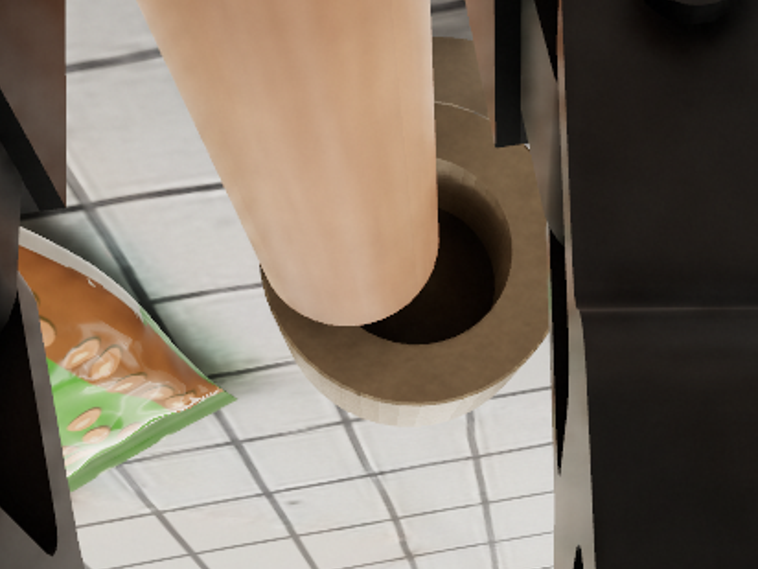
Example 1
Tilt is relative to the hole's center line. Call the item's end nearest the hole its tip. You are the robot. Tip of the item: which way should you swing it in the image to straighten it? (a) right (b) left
b

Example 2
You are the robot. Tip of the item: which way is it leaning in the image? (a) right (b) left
a

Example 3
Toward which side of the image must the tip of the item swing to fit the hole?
Left

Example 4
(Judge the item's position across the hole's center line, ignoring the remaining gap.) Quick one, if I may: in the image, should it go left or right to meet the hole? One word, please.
right

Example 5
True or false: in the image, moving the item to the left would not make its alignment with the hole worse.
False

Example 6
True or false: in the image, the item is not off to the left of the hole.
False

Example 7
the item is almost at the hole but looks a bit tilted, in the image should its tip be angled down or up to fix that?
its tip should be angled up.

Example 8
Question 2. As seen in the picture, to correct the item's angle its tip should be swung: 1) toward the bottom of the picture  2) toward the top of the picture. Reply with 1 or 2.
2
